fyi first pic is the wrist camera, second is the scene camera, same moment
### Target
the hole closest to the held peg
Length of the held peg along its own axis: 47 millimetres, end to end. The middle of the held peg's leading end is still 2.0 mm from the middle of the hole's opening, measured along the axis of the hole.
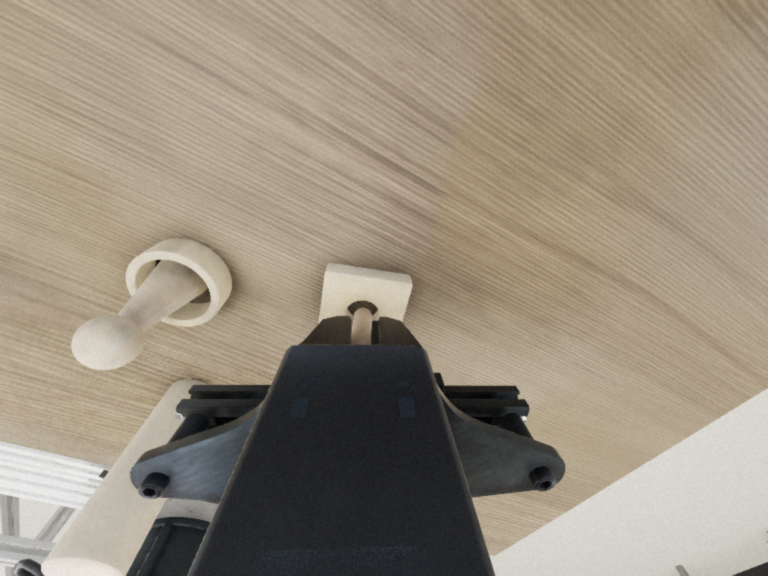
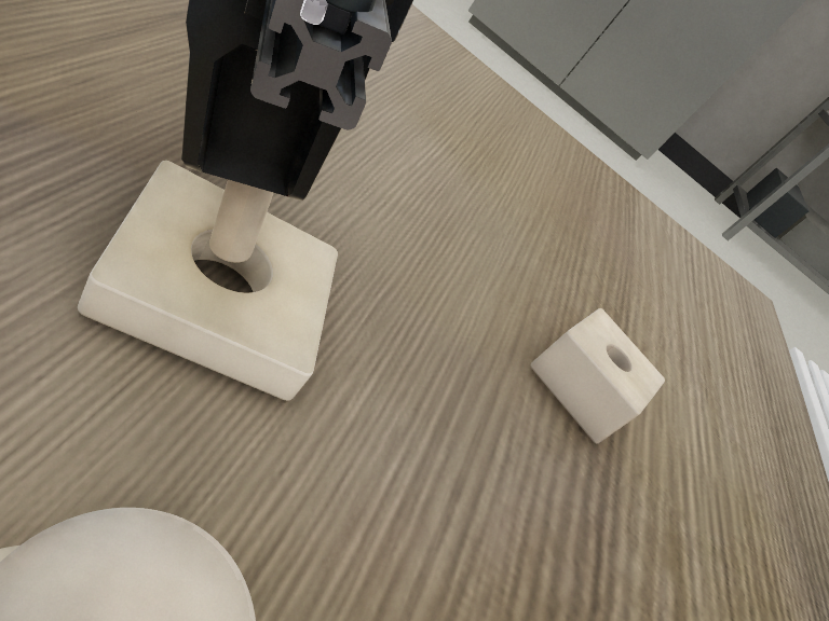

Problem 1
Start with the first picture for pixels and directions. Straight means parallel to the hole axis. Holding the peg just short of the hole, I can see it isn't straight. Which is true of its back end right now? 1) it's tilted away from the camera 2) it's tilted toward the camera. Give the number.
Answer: 2
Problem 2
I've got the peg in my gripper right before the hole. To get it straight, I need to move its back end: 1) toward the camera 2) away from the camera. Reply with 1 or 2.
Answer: 2
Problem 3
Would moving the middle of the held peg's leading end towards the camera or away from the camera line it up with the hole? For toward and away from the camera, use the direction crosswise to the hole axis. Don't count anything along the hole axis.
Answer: Away
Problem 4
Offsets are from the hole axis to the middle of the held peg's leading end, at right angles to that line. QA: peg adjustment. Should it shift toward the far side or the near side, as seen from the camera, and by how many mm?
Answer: Far side, 1.6 mm
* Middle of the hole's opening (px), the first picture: (362, 315)
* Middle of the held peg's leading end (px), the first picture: (362, 315)
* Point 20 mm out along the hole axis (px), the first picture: (360, 340)
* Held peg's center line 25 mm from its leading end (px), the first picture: (361, 341)
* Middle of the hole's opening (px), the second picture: (233, 259)
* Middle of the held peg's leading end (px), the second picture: (230, 249)
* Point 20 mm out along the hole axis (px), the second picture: (272, 191)
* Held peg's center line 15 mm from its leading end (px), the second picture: (248, 194)
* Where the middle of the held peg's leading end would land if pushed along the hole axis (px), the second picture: (226, 255)
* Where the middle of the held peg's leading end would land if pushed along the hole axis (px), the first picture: (362, 312)
